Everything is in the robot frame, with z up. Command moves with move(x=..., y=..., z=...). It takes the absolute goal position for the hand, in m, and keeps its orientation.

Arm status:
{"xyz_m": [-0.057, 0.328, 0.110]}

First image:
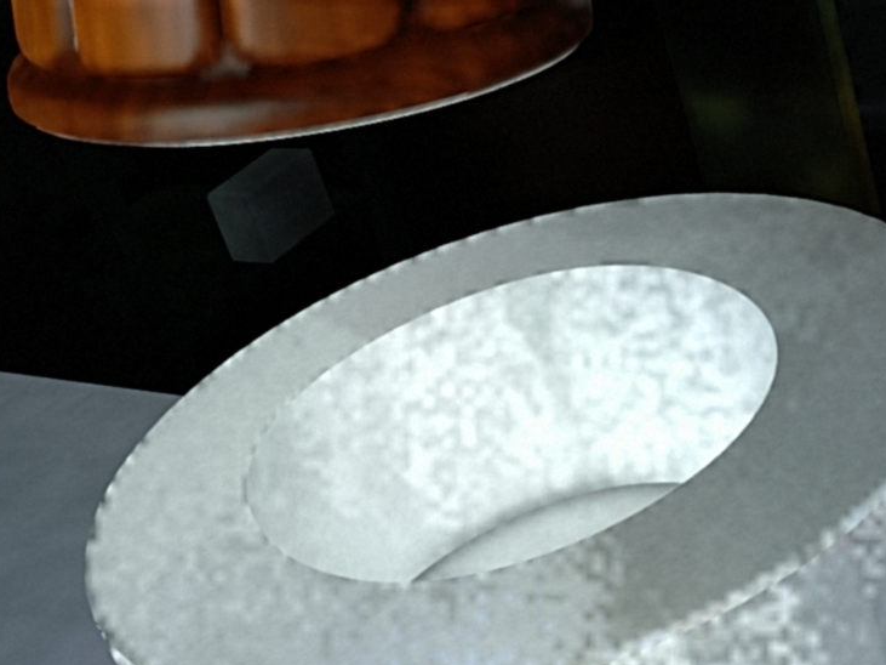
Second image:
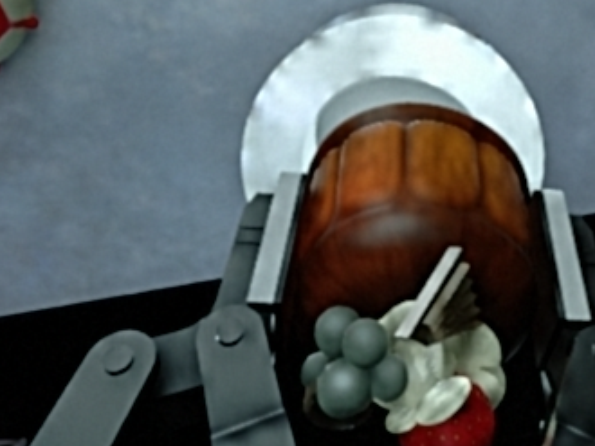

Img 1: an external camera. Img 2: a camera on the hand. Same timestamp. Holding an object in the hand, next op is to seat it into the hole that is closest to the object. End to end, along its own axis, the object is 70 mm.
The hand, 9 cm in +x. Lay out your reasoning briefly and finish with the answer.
Now at [-0.057, 0.328, 0.110]
Move by [0.090, 0.000, 0.000]
x: -0.057 + 0.090 = 0.033
y: 0.328 + 0.000 = 0.328
z: 0.110 + 0.000 = 0.110
Final answer: move(x=0.033, y=0.328, z=0.110)
